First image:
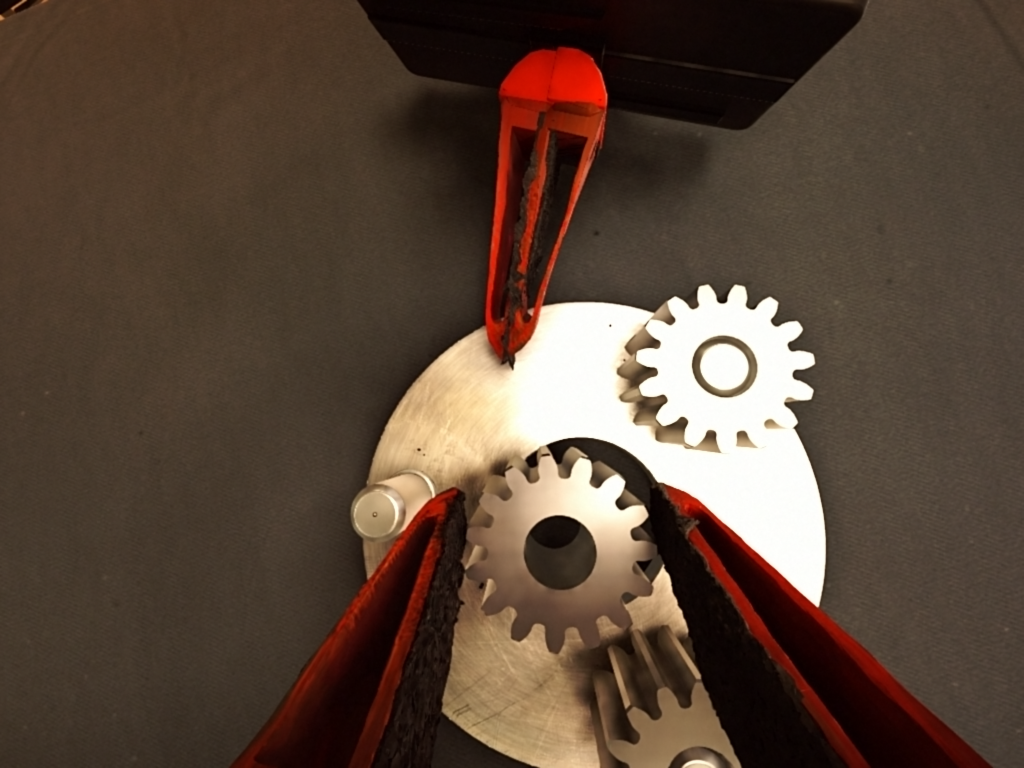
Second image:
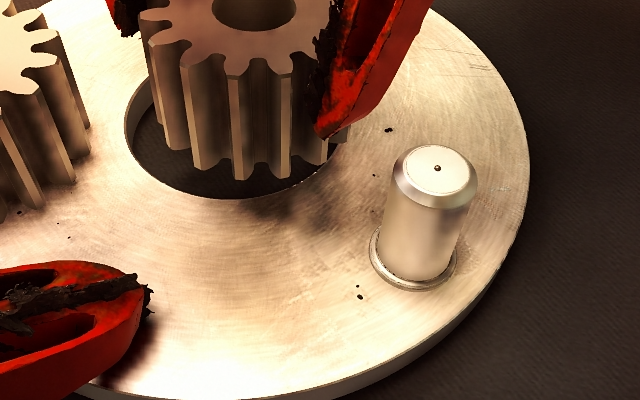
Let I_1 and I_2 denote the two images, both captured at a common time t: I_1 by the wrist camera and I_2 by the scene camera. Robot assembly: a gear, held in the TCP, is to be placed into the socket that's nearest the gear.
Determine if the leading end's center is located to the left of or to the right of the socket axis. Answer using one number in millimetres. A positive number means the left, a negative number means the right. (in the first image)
9.1
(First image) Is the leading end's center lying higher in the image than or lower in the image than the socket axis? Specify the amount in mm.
higher, 2.3 mm
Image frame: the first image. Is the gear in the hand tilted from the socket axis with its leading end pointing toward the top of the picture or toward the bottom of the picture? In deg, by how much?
up, 2°
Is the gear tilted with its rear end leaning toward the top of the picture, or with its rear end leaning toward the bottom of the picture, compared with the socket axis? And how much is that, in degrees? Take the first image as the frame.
down, 2°
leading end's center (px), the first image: x=553, y=520
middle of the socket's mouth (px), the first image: x=583, y=522
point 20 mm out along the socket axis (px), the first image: x=591, y=541
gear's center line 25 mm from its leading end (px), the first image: x=559, y=551
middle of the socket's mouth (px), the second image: x=236, y=114
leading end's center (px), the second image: x=257, y=110
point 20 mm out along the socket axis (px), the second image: x=230, y=44
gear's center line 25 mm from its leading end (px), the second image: x=254, y=8
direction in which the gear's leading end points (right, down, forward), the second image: [-0.05, 0.66, 0.75]
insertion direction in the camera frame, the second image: [-0.05, 0.62, 0.78]
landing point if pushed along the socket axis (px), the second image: x=258, y=137
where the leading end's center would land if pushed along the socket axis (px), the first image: x=552, y=514
